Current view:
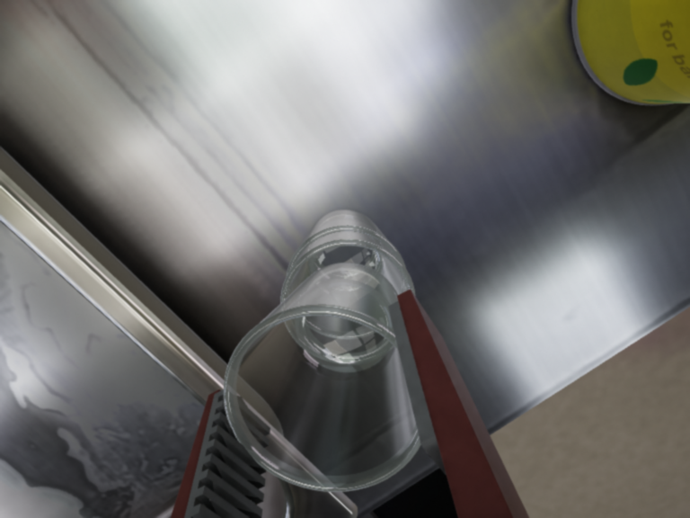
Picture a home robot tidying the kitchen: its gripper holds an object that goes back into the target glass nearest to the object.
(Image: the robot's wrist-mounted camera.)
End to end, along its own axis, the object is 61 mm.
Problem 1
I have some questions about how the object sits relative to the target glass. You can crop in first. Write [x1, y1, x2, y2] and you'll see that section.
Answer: [200, 180, 480, 460]
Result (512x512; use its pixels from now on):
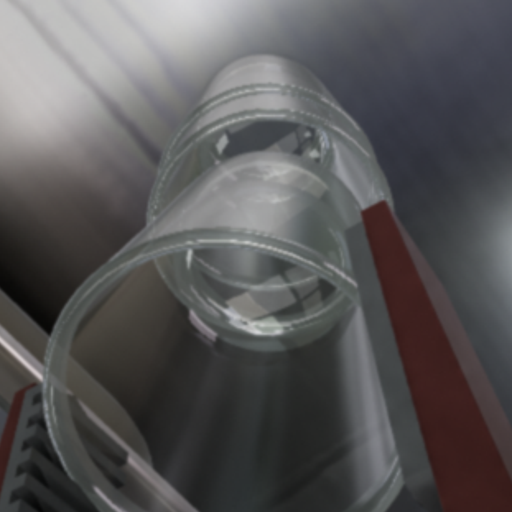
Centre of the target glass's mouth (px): [271, 229]
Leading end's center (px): [271, 242]
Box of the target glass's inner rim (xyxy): [156, 121, 384, 329]
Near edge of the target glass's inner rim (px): [264, 120]
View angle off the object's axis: 23.6°
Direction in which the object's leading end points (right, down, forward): [0.11, -0.28, 0.95]
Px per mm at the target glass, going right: 4.8
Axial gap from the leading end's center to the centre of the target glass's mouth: 4 mm
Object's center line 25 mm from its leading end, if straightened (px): [275, 303]
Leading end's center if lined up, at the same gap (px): [271, 238]
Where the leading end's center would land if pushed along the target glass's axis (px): [270, 233]
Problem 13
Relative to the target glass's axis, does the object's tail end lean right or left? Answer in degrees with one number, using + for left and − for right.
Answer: 7.1
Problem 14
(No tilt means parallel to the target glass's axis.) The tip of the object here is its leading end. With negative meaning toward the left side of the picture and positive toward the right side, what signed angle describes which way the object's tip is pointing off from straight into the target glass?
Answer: +7.1°
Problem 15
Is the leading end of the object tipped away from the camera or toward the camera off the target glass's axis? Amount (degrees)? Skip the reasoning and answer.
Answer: Away, 3.1°
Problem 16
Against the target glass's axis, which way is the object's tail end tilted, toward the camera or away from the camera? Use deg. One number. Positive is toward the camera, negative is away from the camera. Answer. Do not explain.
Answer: 3.1
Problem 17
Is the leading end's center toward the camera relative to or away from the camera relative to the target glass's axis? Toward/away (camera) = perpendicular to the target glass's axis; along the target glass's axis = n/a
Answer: Away
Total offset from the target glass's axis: 1 mm
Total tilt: 7.8°
